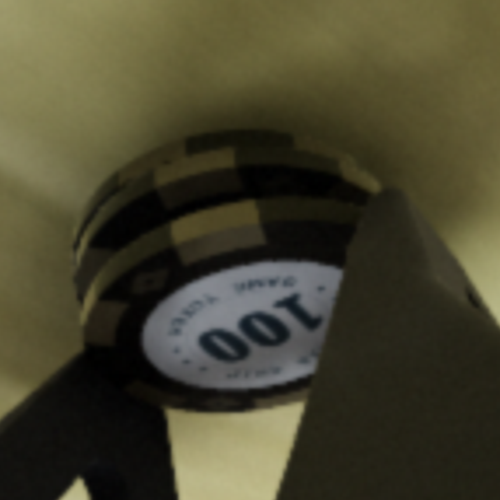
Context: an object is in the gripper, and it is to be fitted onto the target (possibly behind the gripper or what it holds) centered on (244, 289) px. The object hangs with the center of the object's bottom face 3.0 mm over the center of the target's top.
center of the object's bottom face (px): (255, 309)
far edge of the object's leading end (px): (264, 389)
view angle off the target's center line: 50°
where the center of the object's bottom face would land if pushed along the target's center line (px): (252, 290)
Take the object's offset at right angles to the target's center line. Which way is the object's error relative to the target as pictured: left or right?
Right
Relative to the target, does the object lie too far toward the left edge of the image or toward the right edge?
It lies too far toward the right edge.
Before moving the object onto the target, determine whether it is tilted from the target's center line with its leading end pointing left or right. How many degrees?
left, 2°
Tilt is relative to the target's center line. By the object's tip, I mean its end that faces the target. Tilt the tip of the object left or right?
Right
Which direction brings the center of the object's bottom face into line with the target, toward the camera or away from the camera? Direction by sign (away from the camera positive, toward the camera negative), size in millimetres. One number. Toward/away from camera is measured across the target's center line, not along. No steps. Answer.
-0.5
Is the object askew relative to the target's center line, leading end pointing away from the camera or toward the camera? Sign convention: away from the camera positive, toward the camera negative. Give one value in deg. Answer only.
-5
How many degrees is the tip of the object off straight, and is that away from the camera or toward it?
5°, toward the camera
